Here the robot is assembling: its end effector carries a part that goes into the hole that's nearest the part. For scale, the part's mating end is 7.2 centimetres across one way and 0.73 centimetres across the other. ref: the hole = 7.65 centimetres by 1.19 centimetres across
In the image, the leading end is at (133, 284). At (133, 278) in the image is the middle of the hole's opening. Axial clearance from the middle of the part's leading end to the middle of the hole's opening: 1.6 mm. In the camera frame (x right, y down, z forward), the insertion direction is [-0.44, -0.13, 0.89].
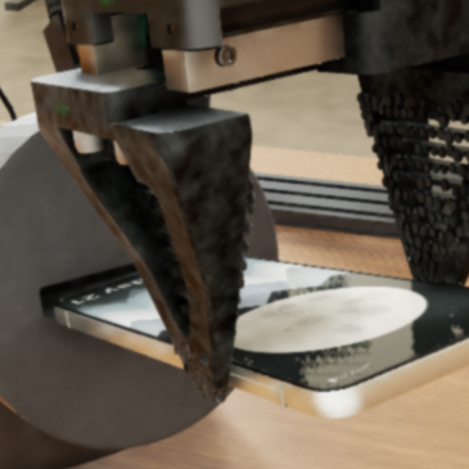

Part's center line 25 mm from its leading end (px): (164, 292)
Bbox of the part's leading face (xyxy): [54, 252, 207, 319]
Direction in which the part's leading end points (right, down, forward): [-0.44, -0.11, 0.89]
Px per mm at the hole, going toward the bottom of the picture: 2.6
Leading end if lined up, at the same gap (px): (135, 279)
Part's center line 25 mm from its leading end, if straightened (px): (164, 293)
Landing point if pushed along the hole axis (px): (132, 284)

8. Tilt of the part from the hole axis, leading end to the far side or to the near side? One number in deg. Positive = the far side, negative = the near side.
0

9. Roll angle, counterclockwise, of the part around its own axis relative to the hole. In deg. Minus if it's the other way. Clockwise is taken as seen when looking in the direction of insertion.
2

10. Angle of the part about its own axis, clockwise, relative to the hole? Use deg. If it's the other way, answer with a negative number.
-2

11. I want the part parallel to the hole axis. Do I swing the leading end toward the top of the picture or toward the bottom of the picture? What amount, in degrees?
Up, 1 deg

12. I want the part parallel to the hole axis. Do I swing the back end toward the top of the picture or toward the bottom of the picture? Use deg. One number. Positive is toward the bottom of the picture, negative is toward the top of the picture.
1
